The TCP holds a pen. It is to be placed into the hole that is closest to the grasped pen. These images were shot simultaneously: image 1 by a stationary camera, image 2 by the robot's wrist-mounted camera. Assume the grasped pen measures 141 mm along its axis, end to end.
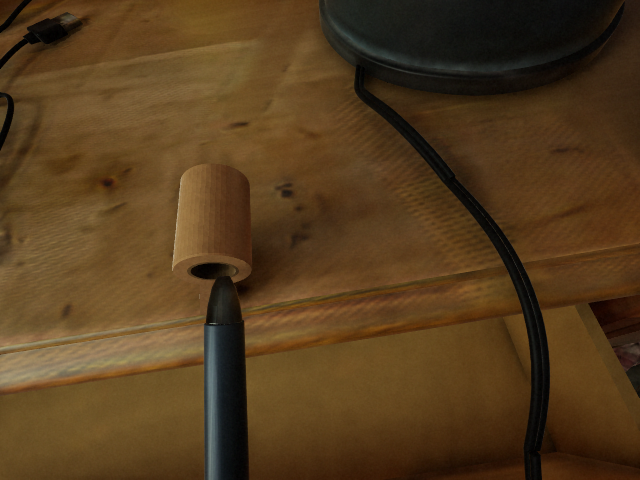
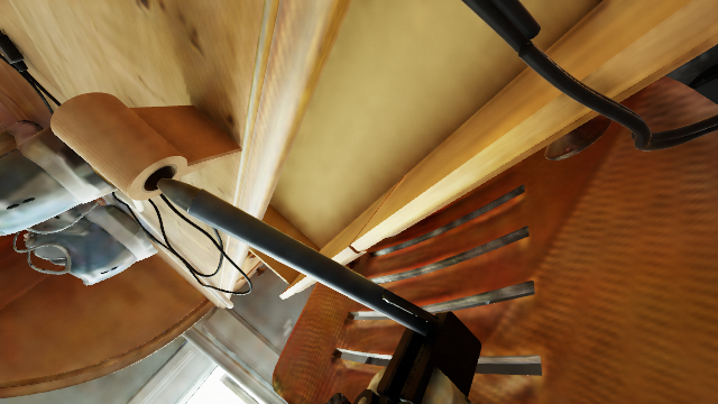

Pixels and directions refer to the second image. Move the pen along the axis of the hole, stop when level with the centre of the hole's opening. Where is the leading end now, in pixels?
(153, 176)
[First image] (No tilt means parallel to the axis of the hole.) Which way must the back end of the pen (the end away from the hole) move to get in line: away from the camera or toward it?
Toward it
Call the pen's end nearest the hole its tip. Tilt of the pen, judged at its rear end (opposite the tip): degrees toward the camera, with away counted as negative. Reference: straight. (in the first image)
-15°
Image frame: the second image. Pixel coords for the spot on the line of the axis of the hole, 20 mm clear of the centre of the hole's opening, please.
(205, 217)
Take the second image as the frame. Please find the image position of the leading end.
(159, 181)
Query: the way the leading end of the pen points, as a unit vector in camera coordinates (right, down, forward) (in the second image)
[-0.81, -0.52, -0.26]
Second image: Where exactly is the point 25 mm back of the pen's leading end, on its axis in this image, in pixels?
(230, 219)
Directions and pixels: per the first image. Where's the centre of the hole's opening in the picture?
(213, 271)
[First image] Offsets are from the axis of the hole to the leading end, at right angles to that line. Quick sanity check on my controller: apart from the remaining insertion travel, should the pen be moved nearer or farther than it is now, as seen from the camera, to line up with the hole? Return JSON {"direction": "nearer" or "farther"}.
{"direction": "farther"}
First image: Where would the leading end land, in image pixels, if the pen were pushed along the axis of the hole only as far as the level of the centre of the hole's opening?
(223, 267)
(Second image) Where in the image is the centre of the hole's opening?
(160, 178)
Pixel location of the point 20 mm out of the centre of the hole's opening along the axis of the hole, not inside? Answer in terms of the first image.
(211, 345)
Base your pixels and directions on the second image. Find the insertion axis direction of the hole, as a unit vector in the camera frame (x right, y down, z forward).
[-0.74, -0.67, -0.06]
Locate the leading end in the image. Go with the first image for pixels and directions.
(223, 275)
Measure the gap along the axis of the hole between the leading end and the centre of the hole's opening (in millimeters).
2
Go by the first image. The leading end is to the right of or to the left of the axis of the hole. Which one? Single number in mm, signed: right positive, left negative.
3
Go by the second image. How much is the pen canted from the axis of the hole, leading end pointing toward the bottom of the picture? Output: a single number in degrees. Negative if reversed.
14
